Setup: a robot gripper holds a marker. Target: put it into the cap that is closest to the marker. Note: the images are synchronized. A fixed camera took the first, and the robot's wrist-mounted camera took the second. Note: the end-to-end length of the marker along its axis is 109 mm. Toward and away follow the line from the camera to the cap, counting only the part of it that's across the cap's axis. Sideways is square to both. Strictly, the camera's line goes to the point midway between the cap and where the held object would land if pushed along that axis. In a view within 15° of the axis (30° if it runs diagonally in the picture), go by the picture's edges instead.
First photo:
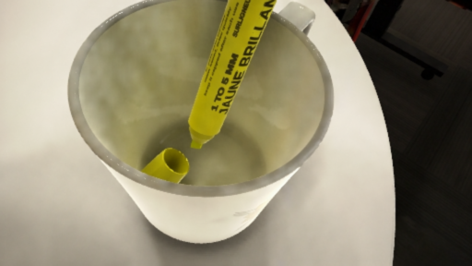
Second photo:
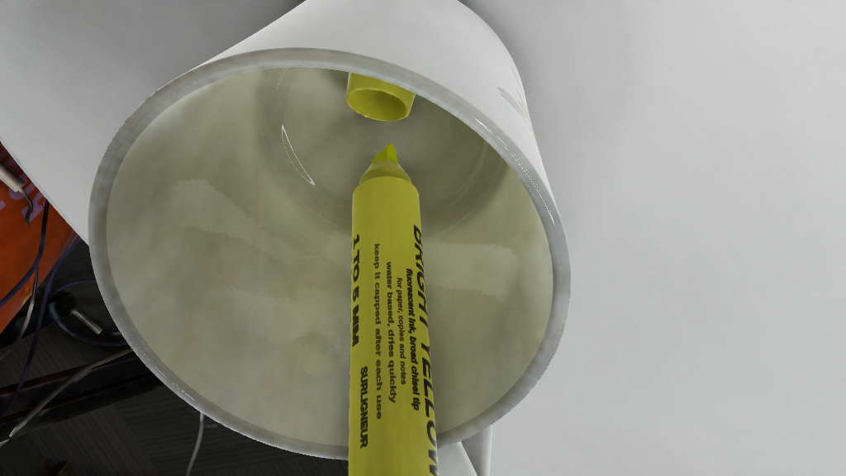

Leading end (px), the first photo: (194, 148)
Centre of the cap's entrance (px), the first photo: (176, 160)
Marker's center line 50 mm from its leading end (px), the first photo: (227, 62)
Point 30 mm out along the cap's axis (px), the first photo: (214, 123)
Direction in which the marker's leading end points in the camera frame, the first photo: [-0.35, 0.76, 0.55]
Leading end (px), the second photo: (385, 147)
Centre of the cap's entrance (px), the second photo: (377, 105)
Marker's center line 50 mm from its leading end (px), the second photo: (391, 320)
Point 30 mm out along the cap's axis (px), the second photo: (352, 217)
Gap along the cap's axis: 6.9 mm
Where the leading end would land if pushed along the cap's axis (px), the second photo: (391, 122)
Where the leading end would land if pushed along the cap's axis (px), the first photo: (186, 156)
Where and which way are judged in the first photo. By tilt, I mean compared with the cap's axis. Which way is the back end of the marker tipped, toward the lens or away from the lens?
Toward the lens
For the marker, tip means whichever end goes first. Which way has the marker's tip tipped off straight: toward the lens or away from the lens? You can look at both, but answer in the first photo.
Away from the lens, by 6°.
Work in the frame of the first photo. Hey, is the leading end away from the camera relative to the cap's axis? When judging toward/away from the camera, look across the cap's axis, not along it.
Yes
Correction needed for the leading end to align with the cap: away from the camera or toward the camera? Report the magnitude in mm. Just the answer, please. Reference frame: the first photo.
Toward, 8.4 mm
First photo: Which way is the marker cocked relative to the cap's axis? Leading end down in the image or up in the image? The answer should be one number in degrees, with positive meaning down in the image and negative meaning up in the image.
19
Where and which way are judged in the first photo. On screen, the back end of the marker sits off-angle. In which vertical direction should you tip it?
Down
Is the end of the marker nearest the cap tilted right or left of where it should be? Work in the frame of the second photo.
left
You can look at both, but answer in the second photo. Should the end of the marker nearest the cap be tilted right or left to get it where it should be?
right
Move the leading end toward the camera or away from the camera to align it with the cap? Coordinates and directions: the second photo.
Toward
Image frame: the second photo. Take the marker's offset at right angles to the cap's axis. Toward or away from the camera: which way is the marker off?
Away from the camera
